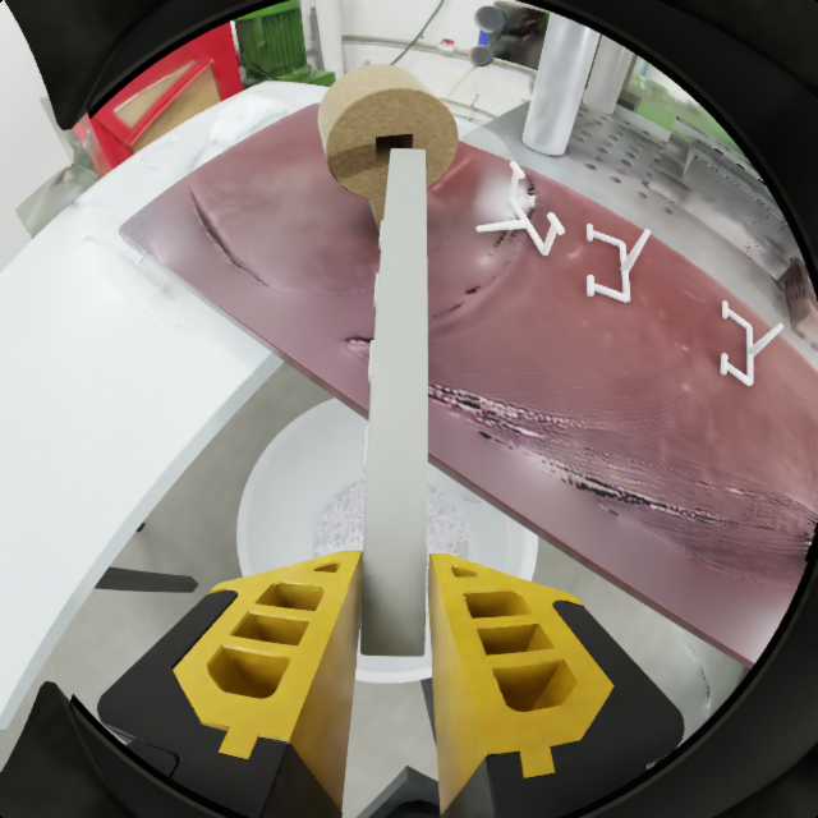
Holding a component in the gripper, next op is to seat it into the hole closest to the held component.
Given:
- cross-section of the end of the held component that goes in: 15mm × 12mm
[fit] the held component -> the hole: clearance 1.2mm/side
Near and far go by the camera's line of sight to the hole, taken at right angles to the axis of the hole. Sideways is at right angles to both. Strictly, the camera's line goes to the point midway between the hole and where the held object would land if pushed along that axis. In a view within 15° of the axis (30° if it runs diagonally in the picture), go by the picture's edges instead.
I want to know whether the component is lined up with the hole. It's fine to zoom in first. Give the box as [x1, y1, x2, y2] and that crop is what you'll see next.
[350, 80, 490, 220]
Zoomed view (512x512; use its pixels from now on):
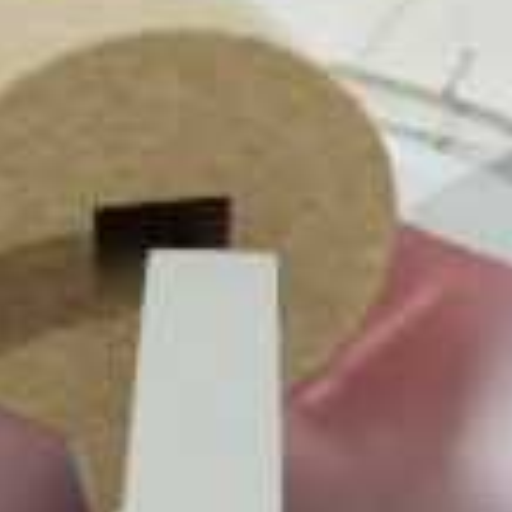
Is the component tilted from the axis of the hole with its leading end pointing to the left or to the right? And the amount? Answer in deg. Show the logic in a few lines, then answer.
Leading end at (211, 288)
30 mm back along its center line: (205, 433)
If it were straight, that would be at (282, 419)
The difference has a component of 75.0 px to the left
At about 9.32 px/mm, that's 75.0 / 9.32 = 8.0 mm
Its rear end leans asin(8.0 / 30) = 15° that way, so its leading end points to the right
Final answer: right, 15 degrees
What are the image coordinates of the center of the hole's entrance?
(162, 248)
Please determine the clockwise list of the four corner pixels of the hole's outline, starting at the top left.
(93, 208), (230, 195), (226, 287), (96, 302)
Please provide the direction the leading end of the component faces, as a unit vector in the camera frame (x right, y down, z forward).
[0.02, -0.93, 0.37]
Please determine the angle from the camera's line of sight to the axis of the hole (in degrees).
31 degrees
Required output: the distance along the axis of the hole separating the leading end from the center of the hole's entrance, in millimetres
13.0 mm
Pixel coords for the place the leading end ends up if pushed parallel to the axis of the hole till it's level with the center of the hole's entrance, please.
(185, 242)
